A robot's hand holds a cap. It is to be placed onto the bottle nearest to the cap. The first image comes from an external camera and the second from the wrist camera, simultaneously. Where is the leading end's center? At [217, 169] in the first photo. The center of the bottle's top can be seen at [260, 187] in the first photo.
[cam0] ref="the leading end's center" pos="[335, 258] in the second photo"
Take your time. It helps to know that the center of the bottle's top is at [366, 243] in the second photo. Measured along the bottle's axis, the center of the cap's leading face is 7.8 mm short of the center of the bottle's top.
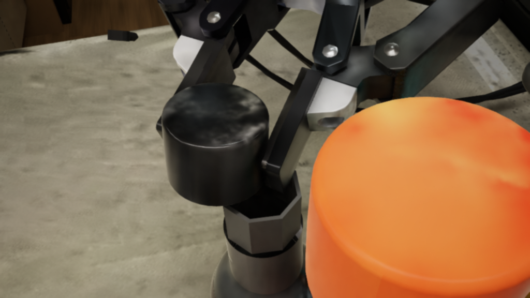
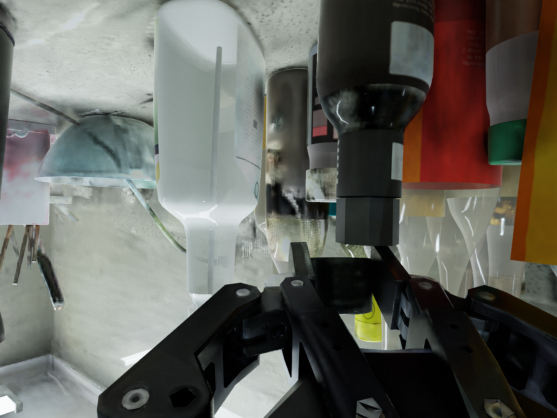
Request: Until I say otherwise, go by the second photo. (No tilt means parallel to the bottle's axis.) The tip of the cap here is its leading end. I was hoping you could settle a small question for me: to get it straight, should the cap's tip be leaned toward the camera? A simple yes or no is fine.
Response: Yes
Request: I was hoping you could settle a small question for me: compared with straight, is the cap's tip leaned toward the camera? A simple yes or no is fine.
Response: No
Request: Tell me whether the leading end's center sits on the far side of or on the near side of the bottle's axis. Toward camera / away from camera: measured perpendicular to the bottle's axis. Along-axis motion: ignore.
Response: Far side
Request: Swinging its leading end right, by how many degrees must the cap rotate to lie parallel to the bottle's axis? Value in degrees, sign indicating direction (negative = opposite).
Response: 2.7
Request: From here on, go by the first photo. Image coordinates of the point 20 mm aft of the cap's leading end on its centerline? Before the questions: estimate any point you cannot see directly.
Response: [216, 122]
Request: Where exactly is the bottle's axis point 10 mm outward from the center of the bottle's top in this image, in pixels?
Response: [259, 169]
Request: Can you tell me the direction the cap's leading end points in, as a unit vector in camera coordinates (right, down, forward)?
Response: [-0.05, 0.74, 0.67]
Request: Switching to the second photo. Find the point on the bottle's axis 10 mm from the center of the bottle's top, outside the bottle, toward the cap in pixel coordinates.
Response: [366, 264]
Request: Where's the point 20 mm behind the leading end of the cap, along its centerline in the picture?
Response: [336, 301]
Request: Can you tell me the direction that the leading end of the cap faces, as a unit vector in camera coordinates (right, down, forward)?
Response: [0.00, -0.99, 0.17]
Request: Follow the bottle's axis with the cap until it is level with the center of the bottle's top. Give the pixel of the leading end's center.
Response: [335, 241]
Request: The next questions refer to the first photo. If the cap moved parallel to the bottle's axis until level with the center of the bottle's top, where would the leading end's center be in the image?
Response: [219, 183]
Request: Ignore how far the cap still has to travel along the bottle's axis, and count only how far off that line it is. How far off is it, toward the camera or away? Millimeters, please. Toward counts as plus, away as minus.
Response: -3.9 mm
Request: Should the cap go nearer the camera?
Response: Yes
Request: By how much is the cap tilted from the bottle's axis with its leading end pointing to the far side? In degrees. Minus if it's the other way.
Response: -7.1
